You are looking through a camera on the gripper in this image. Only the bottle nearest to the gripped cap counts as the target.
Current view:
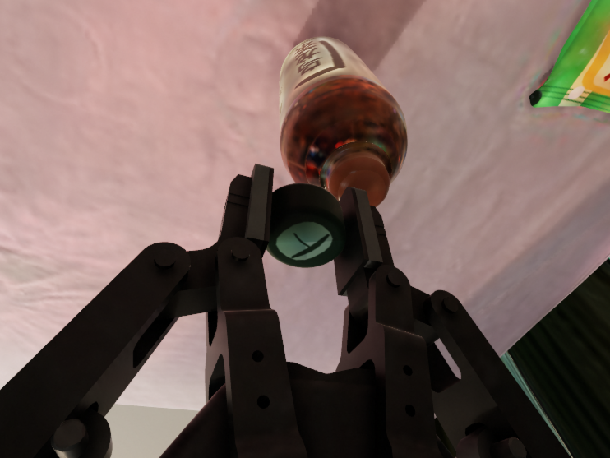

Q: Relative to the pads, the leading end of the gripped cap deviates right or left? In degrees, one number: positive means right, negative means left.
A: 1

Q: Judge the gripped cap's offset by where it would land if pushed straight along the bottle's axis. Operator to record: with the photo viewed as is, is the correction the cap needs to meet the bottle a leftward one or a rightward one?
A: Rightward

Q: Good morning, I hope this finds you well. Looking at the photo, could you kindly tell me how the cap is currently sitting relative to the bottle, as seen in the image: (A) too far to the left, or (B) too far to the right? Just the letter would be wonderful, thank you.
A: A

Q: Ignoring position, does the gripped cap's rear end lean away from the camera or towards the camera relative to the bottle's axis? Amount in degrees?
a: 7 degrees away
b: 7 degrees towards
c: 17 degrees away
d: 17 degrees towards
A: a

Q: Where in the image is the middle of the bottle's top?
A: (362, 192)

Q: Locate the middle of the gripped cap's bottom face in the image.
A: (302, 212)

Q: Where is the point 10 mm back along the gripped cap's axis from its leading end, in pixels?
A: (303, 230)

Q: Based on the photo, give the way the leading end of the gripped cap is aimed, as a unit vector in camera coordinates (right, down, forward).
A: [-0.06, -0.68, 0.73]

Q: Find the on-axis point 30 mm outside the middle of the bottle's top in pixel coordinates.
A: (380, 236)

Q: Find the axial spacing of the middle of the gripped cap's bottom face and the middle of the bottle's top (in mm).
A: 12.3

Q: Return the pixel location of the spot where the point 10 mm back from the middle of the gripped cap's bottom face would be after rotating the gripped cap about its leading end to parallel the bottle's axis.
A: (304, 227)

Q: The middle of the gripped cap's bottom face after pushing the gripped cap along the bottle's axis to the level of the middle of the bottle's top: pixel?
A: (300, 196)
